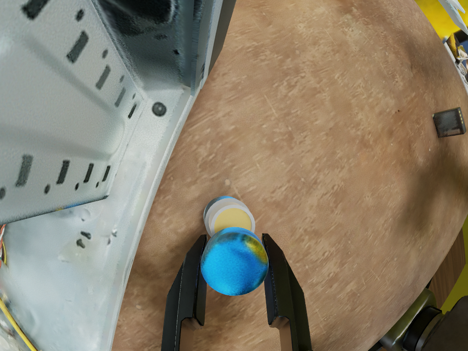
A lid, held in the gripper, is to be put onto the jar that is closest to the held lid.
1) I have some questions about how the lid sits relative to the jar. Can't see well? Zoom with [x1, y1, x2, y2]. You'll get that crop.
[160, 160, 310, 310]
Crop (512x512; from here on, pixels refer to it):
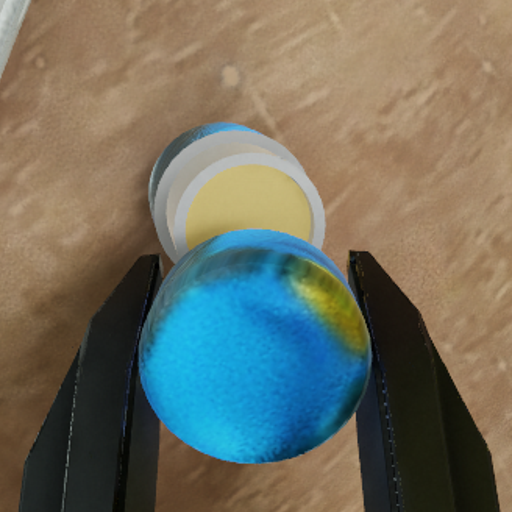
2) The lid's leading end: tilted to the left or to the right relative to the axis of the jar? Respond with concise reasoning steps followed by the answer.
Leading end at (255, 326)
10 mm back along its center line: (255, 347)
If it were straight, that would be at (267, 348)
The difference has a component of 12.5 px to the left
At about 6.58 px/mm, that's 12.5 / 6.58 = 1.9 mm
Its tail end leans asin(1.9 / 10) = 11° that way, so its leading end points to the right
Answer: right
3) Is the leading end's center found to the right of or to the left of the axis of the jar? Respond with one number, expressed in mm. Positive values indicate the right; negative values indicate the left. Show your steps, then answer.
Leading end at (255, 326), jar at (251, 229)
Gap along the axis ≈ 12.2 mm
Pushed straight on, it lands at (242, 304)
Its miss has a component of 9.1 px to the left
Scale that way ≈ 5.61 px/mm
Offset = 9.1 / 5.61 = 1.6 mm
Answer: -1.6
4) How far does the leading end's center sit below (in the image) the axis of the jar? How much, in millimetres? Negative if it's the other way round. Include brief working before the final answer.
Leading end at (255, 326), jar at (251, 229)
Gap along the axis ≈ 12.2 mm
Pushed straight on, it lands at (242, 304)
Its miss has a component of 74.7 px toward the bottom of the picture
Scale that way ≈ 5.43 px/mm
Offset = 74.7 / 5.43 = 13.8 mm
Answer: +13.8
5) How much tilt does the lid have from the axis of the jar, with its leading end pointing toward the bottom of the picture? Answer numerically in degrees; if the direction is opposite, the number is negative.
+1
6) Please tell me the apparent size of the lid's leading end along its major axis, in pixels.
205 px
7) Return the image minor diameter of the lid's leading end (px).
189 px
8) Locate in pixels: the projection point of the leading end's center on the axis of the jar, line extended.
(265, 245)
